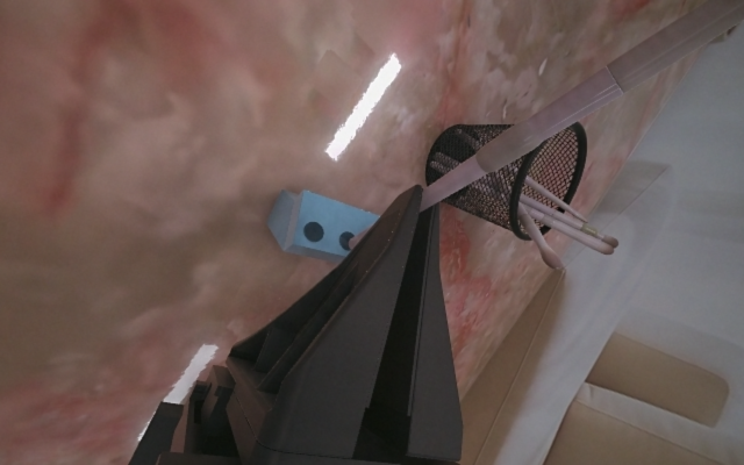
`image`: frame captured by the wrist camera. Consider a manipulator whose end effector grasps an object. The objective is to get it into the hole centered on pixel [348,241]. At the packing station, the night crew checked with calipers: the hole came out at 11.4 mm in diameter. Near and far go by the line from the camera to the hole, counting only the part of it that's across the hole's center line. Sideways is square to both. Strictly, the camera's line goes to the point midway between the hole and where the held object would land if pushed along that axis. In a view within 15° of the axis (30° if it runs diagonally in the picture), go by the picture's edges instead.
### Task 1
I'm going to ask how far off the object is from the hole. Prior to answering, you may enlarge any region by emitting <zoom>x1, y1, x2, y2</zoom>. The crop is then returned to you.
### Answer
<zoom>270, 180, 390, 300</zoom>
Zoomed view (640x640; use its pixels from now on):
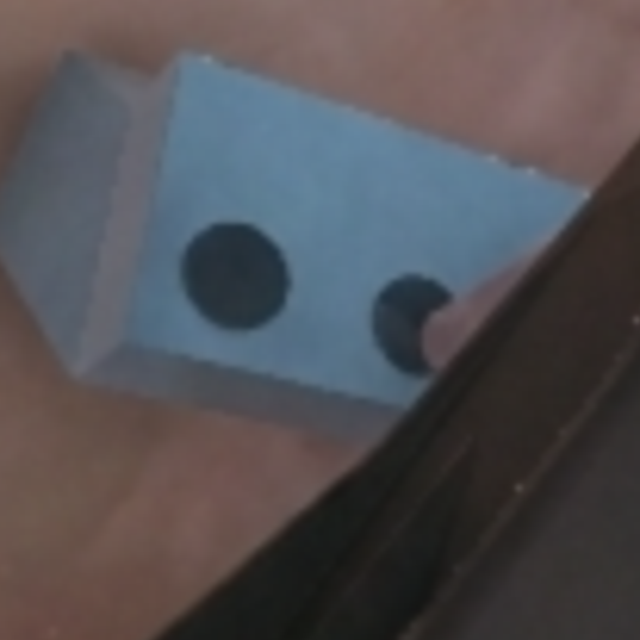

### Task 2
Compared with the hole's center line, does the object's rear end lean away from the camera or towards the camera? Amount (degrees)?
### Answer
Hard to tell from this view: somewhere between 5.0 deg towards and 24.0 deg away. I'd look again from closer, or from another side.

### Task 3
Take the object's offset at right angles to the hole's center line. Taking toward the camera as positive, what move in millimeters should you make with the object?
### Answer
-7 mm

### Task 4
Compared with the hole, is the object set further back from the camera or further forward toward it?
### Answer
Further forward
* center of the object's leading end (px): (436, 350)
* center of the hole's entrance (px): (419, 325)
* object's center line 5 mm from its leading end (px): (463, 334)
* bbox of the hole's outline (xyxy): [371, 275, 465, 376]
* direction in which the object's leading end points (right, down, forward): [-0.56, 0.35, 0.75]
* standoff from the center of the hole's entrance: 13 mm
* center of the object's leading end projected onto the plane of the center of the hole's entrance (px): (379, 377)
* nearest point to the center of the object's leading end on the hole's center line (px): (478, 296)
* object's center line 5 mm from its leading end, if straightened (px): (461, 339)
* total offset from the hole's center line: 8 mm
